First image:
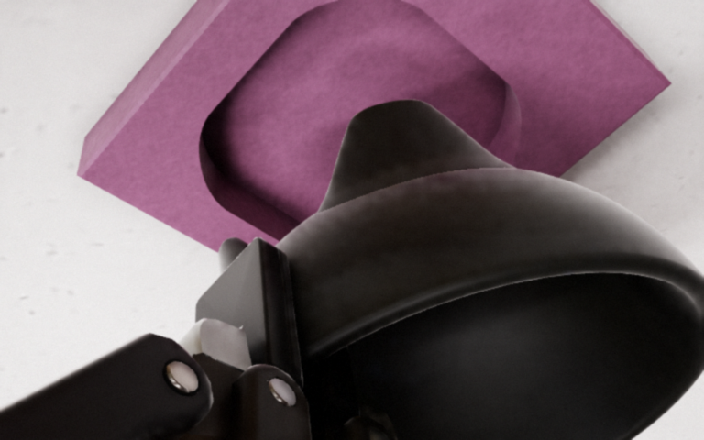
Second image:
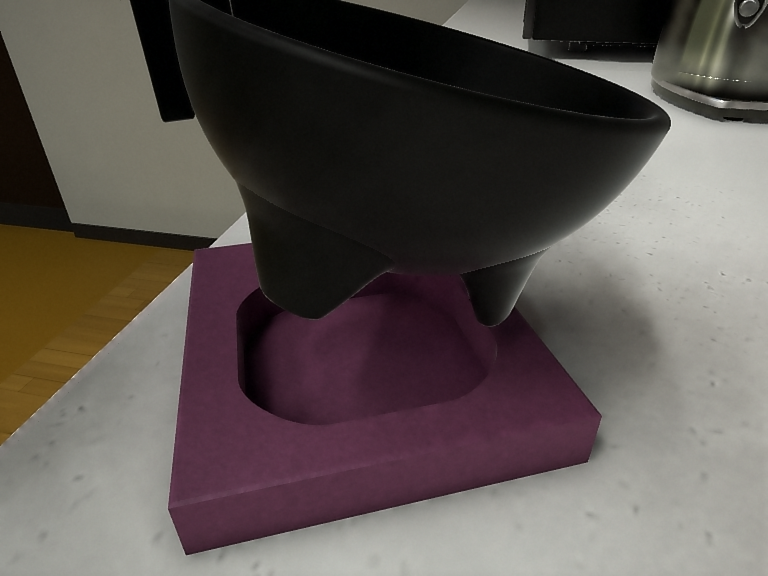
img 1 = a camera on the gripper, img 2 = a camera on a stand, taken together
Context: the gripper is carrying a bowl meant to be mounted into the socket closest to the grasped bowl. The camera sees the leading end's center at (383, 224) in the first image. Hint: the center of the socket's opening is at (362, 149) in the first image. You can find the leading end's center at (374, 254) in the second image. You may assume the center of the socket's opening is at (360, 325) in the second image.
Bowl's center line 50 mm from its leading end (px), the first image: (447, 384)
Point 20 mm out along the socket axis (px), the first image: (372, 190)
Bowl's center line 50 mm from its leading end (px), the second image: (415, 92)
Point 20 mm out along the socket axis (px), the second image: (358, 276)
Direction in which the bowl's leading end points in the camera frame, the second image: [-0.23, 0.83, 0.51]
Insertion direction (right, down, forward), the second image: [0.01, 0.84, 0.55]
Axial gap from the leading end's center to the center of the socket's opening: 28.7 mm
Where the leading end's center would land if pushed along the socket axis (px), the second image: (376, 327)
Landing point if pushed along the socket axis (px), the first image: (369, 163)
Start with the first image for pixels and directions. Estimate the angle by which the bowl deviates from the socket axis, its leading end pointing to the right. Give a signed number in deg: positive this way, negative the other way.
-6
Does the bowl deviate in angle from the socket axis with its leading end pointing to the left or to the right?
Left
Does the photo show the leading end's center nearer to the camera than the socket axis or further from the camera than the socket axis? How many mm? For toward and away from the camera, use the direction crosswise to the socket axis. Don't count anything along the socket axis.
Further, 5.4 mm
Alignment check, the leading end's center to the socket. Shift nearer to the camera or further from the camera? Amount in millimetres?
Nearer, 5.4 mm
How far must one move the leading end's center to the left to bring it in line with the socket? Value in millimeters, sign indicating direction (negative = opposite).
+0.8
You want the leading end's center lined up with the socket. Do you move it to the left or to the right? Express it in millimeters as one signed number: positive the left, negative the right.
+0.8
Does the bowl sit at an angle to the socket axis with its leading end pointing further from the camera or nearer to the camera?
Nearer
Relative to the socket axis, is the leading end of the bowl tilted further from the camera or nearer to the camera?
Nearer
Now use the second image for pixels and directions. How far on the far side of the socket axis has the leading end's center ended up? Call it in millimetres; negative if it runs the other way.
-1.5
